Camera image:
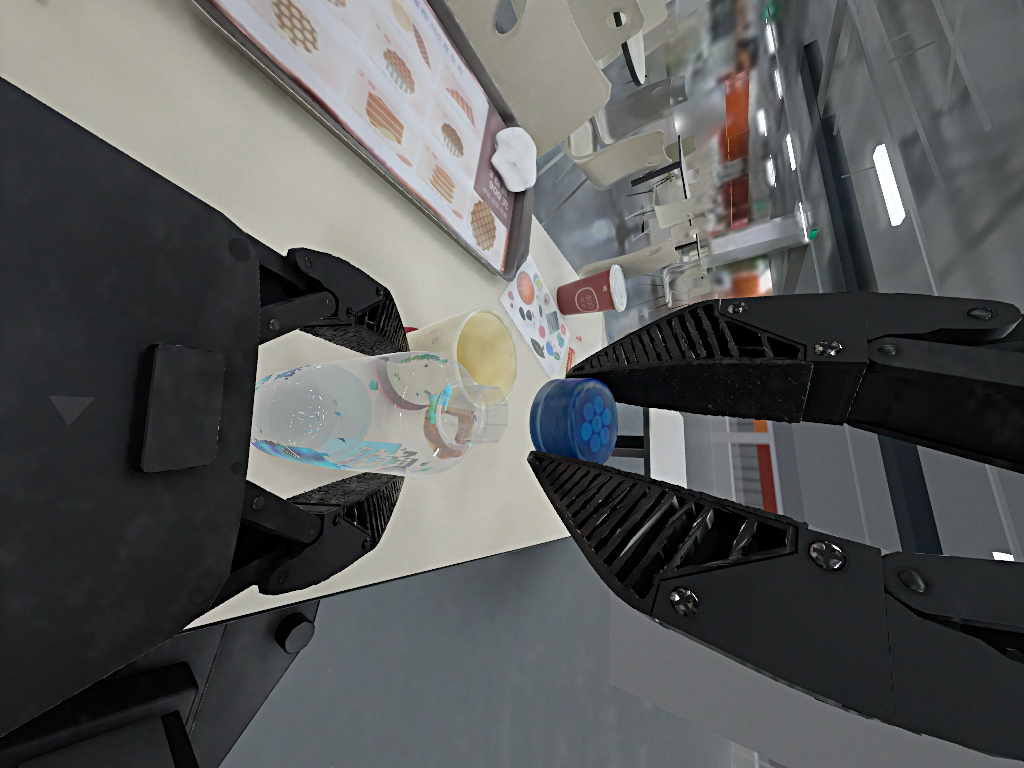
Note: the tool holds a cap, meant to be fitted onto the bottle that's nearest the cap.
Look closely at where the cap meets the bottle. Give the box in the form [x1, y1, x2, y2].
[430, 290, 660, 520]
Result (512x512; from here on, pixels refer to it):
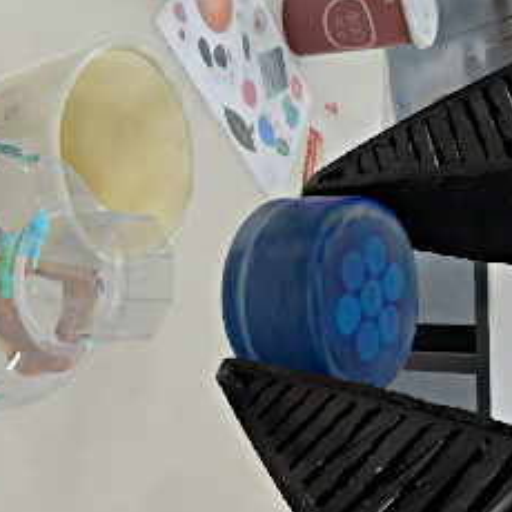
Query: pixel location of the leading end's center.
(284, 291)
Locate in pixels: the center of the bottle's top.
(137, 276)
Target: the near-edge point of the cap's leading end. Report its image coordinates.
(218, 291)
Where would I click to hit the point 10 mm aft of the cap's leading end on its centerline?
(335, 295)
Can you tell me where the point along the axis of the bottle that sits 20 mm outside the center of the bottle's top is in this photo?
(228, 277)
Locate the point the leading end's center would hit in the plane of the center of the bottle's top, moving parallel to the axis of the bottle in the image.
(147, 289)
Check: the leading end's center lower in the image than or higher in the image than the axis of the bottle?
lower
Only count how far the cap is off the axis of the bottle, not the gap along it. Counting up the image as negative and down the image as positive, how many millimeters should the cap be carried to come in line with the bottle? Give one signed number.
-2.4 mm
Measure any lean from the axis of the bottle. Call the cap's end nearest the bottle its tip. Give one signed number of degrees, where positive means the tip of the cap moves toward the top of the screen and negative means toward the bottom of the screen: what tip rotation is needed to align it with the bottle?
-2
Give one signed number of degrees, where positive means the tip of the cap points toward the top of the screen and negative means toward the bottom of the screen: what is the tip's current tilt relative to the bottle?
2
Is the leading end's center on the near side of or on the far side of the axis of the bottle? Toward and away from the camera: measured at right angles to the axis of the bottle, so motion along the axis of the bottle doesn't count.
far side
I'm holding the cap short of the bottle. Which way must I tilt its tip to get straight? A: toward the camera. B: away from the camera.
A
